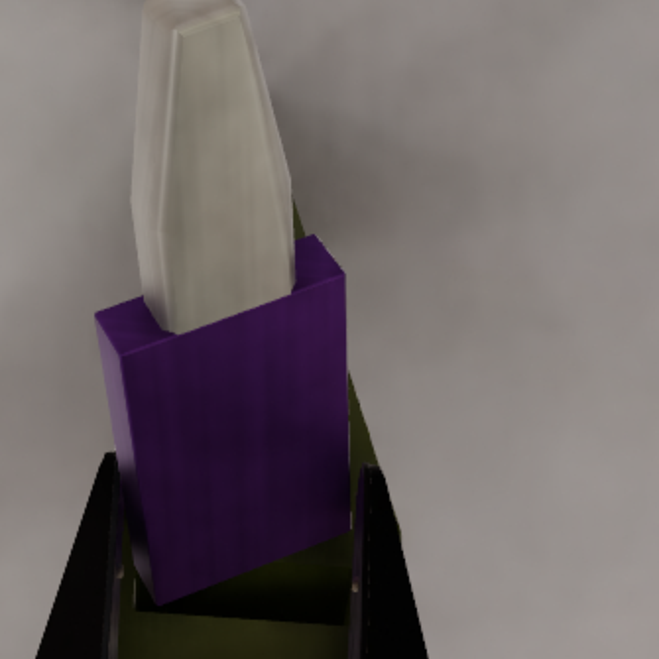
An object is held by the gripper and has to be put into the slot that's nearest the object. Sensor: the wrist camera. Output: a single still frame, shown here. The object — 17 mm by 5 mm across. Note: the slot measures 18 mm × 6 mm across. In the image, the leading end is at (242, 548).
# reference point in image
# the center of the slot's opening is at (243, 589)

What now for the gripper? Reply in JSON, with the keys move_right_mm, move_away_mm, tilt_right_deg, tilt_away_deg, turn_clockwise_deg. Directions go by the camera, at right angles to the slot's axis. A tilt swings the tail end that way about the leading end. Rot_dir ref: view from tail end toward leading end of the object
{"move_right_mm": 0.4, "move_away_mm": 0.2, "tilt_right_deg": 7, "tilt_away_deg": -1, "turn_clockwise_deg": 26}
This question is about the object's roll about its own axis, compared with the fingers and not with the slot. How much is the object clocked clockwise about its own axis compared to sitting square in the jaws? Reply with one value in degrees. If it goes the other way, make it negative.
-27
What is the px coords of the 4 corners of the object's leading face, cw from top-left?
(132, 564), (324, 490), (353, 532), (157, 609)
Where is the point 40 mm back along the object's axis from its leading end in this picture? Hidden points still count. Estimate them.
(207, 153)
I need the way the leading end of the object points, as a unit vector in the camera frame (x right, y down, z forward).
[0.12, 0.69, 0.72]
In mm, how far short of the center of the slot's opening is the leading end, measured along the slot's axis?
5.6 mm
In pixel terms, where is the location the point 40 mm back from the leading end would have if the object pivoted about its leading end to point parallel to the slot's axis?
(285, 162)
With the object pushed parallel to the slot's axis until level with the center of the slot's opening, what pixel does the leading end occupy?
(238, 590)
